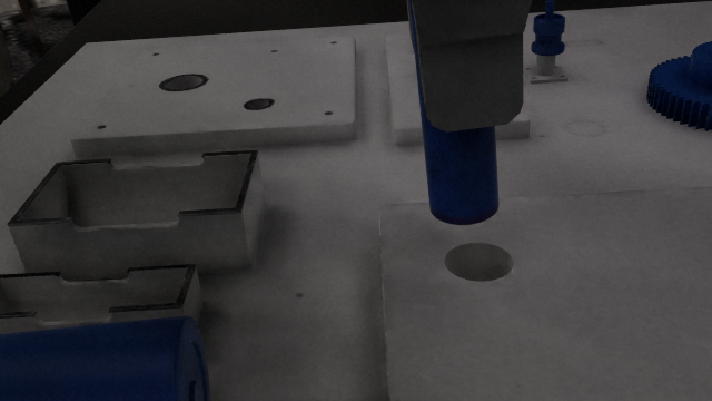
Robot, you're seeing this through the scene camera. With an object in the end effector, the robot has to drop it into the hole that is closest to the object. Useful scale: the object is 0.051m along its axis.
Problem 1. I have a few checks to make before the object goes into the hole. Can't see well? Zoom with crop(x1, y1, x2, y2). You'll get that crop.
crop(330, 80, 640, 390)
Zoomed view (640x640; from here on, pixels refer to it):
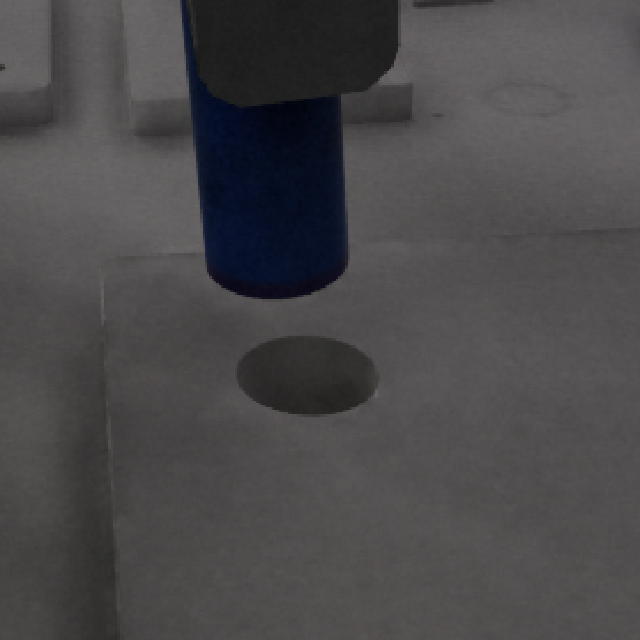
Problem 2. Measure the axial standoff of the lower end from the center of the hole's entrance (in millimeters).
18.8
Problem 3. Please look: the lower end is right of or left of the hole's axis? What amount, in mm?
3.6 mm left
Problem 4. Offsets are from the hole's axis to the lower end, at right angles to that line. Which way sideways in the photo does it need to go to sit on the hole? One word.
right
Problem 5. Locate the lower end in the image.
(277, 263)
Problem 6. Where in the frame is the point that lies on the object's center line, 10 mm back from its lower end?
(271, 186)
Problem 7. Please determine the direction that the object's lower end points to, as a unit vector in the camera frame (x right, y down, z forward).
[0.14, 0.86, 0.50]
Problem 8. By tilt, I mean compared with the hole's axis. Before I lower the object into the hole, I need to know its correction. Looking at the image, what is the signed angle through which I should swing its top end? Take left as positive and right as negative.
-4°
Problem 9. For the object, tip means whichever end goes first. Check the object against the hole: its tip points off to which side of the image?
Right
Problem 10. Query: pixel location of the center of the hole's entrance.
(307, 373)
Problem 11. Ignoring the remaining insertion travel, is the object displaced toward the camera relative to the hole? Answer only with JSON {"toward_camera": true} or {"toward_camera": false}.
{"toward_camera": true}
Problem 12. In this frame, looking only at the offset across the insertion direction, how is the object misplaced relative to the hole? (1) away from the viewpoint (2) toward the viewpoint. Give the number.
2
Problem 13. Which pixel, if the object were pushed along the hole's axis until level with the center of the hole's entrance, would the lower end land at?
(276, 399)
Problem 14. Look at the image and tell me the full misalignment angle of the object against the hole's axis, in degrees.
4
